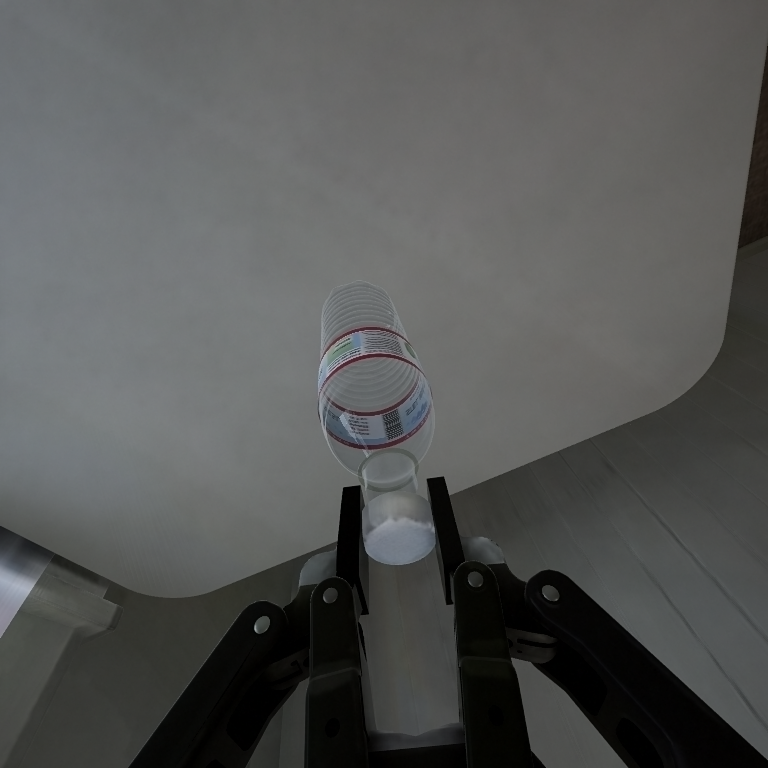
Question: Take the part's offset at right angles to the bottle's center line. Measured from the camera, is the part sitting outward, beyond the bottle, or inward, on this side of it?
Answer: Inward
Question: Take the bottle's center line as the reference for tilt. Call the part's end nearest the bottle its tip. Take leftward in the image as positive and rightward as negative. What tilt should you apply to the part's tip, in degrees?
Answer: 4.2°
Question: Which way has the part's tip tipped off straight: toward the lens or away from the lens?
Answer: Away from the lens, by 5.2°.
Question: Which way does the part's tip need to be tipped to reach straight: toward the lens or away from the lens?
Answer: Toward the lens, by 5.2°.
